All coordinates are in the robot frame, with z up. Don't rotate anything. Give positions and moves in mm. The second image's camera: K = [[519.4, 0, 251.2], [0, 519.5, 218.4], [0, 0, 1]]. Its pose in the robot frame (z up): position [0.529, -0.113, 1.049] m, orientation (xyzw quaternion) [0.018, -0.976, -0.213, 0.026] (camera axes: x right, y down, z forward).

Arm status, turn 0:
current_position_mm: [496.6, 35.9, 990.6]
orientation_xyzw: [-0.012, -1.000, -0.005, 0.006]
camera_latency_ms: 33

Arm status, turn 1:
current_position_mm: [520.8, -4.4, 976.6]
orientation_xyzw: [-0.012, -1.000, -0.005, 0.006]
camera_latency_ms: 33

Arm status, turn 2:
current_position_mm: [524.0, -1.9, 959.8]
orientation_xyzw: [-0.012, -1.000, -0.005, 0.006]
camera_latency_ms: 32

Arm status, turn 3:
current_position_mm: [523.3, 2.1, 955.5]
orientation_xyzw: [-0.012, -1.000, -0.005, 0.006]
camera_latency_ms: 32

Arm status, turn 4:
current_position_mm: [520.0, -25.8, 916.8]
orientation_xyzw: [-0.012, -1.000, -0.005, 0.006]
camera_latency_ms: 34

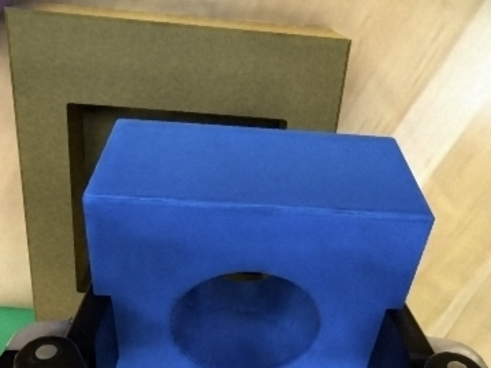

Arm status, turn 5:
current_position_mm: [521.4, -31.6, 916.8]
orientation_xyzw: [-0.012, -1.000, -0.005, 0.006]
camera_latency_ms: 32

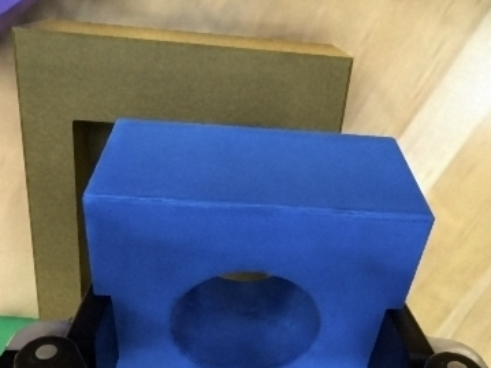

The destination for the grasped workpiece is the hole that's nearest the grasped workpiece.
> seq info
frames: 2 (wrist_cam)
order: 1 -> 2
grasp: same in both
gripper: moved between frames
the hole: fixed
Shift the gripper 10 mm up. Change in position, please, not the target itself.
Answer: [0.0, 0.0, 10.0]
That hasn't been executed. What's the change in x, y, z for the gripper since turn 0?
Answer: [24.8, -67.5, -73.8]
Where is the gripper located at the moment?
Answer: [521.4, -31.6, 916.8]
